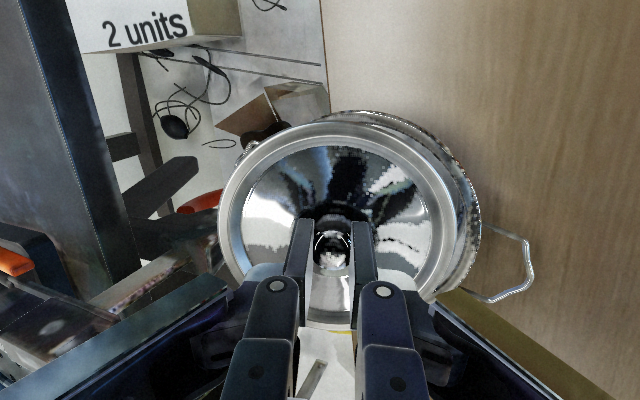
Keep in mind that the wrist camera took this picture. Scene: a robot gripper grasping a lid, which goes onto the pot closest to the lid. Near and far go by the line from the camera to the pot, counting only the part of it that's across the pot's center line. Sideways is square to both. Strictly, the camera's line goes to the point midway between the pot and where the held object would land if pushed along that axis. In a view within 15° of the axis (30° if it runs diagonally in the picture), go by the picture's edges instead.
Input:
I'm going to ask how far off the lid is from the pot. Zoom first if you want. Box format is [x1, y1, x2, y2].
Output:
[160, 0, 550, 390]
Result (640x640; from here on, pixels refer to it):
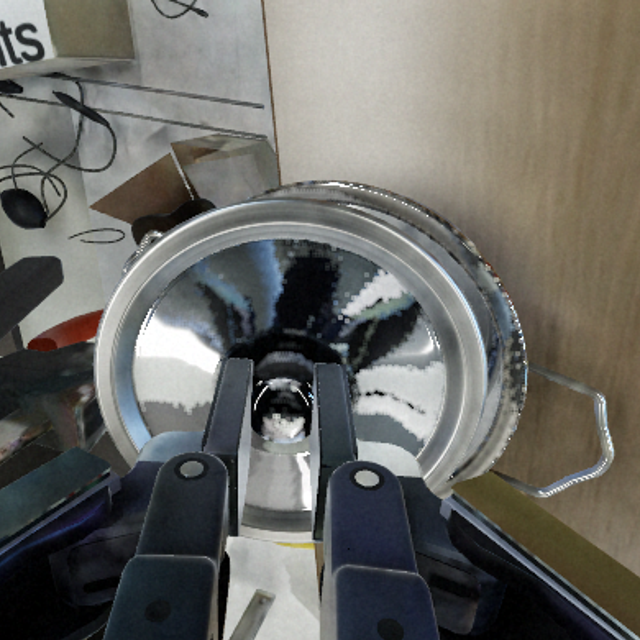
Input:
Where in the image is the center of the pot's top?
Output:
[327, 366]
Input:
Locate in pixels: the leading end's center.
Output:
[285, 388]
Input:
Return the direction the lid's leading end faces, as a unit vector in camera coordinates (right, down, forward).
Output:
[0.09, -0.41, 0.91]
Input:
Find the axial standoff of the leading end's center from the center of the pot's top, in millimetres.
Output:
15.1 mm
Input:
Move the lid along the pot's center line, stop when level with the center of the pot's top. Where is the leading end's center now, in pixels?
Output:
[305, 364]
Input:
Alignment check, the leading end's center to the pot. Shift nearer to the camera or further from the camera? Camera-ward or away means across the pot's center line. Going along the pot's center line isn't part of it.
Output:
nearer
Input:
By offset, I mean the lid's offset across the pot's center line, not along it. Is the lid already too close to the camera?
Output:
No
